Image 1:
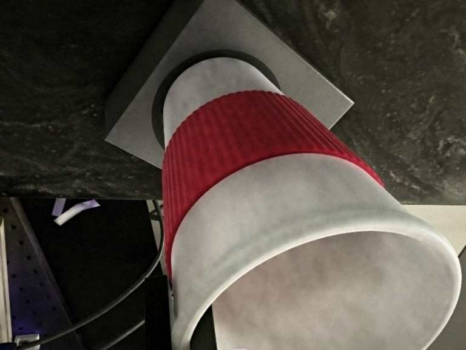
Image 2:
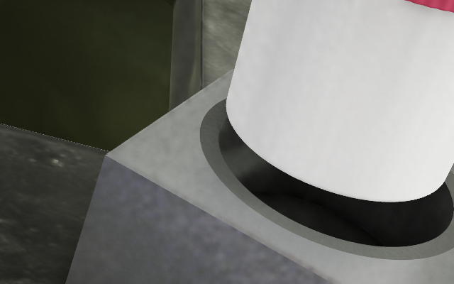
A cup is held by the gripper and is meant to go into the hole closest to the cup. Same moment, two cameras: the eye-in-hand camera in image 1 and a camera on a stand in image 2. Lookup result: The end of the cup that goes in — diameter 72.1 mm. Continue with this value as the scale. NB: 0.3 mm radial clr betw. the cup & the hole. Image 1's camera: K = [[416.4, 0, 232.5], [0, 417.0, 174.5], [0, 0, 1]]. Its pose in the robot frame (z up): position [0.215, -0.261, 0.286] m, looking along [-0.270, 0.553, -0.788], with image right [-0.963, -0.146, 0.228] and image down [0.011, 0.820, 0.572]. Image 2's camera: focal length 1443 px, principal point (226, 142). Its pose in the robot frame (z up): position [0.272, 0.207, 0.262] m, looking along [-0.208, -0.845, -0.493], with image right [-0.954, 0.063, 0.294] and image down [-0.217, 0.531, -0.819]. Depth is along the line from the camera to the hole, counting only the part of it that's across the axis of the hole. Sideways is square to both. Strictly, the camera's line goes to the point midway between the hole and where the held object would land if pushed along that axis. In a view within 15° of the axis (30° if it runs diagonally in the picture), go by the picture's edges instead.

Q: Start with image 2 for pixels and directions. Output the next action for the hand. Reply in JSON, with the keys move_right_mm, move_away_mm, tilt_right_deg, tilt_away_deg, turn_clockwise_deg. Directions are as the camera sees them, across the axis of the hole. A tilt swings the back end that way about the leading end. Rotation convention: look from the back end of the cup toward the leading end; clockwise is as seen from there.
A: {"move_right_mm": 3.8, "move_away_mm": -4.8, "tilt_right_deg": 1, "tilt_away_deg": -2, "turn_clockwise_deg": 0}
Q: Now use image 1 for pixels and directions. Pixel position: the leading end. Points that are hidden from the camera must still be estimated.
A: (219, 111)
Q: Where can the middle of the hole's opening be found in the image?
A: (219, 115)
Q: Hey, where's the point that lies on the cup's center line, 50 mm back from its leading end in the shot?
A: (238, 153)
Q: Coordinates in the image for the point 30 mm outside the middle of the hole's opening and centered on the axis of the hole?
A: (229, 139)
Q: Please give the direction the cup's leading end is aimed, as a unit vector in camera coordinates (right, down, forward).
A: [-0.22, -0.54, 0.81]
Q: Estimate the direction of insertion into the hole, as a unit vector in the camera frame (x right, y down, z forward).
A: [-0.23, -0.57, 0.79]
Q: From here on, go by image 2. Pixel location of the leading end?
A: (335, 138)
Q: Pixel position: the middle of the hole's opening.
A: (336, 169)
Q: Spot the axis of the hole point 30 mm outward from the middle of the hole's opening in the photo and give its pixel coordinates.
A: (372, 83)
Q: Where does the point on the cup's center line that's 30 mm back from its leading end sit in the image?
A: (368, 49)
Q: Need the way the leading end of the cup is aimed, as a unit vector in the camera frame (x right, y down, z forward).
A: [-0.28, 0.84, 0.47]
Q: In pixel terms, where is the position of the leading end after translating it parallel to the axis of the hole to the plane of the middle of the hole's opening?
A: (328, 157)
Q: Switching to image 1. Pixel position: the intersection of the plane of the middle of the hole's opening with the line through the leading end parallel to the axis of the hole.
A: (217, 106)
